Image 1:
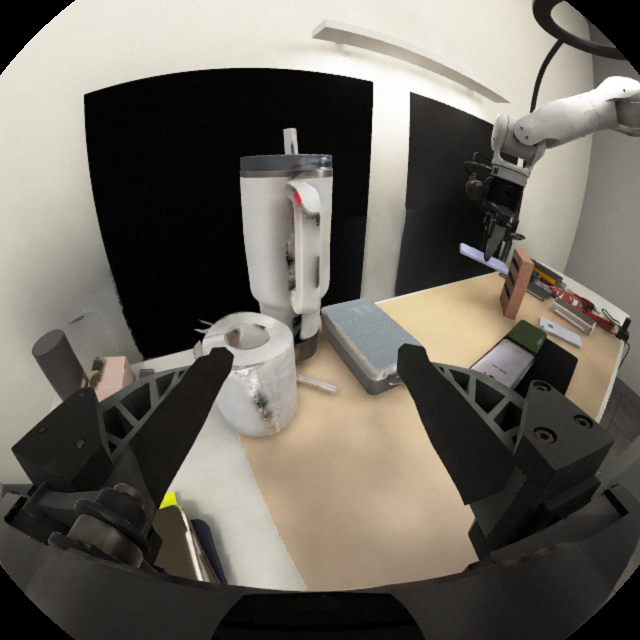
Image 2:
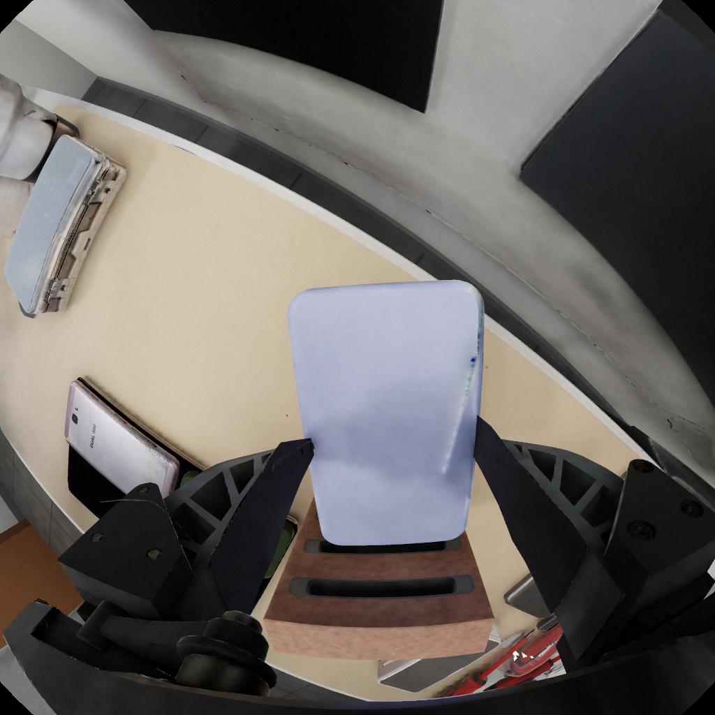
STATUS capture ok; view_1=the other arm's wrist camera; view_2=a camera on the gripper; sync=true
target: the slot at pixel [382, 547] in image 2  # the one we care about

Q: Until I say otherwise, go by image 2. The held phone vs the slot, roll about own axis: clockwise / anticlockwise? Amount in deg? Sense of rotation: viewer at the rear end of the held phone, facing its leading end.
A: Anticlockwise, 1°

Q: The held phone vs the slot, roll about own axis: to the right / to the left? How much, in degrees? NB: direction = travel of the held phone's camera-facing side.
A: Right, 1°
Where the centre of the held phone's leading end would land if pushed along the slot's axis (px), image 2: (394, 562)

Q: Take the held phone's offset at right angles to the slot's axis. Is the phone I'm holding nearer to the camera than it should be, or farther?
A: It's nearer than it should be.

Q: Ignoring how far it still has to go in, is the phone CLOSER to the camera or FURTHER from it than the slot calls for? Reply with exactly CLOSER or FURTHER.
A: CLOSER
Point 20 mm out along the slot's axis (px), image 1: (503, 274)
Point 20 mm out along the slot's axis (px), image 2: (381, 517)
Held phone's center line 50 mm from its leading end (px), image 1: (486, 259)
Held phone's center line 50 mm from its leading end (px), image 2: (392, 453)
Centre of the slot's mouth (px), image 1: (511, 277)
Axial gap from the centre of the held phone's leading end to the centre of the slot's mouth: 1.5 cm

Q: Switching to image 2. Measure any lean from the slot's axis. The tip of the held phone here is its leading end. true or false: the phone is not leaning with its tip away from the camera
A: false

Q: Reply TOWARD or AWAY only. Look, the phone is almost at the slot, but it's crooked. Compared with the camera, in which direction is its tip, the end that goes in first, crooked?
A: AWAY
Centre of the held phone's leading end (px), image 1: (506, 269)
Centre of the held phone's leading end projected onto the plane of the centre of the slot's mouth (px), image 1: (512, 271)
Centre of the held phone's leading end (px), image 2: (394, 539)

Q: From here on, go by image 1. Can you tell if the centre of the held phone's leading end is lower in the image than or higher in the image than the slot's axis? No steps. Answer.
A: Higher

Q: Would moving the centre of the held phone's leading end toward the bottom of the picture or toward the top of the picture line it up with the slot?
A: Down

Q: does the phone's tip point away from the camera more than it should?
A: yes
